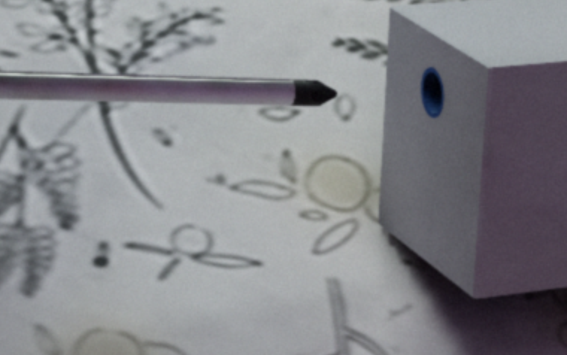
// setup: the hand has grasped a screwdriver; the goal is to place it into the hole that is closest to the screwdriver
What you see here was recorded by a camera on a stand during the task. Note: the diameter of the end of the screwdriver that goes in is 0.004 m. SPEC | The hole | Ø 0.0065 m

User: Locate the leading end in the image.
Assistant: (335, 93)

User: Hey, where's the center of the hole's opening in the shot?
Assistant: (432, 92)

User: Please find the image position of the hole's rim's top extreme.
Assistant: (430, 71)

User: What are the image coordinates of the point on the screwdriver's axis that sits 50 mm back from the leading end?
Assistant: (19, 85)

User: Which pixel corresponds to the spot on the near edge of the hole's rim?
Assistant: (441, 91)

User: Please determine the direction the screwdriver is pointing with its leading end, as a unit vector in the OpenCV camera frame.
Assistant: [0.85, -0.01, 0.53]

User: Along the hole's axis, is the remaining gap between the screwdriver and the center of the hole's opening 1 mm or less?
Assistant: no

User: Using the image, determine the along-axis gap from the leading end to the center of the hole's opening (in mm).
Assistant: 18 mm

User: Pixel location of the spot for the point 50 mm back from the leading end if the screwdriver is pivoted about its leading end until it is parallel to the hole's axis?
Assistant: (11, 121)

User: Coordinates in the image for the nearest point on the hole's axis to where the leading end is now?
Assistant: (323, 102)

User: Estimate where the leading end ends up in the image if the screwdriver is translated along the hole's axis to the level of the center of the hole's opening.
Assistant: (445, 84)

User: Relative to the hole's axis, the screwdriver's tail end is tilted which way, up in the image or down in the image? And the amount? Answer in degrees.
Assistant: up, 6 degrees

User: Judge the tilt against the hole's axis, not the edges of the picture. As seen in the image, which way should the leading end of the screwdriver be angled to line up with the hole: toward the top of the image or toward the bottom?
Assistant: top

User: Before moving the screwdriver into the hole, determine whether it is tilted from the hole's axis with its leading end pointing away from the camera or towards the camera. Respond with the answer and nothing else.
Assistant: away

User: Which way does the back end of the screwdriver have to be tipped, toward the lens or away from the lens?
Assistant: Away from the lens

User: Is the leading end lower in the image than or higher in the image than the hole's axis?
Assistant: higher

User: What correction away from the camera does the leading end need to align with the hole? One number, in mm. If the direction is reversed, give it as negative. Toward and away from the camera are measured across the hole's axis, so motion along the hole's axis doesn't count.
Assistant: 5

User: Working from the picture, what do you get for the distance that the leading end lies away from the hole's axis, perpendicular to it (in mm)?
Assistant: 5 mm
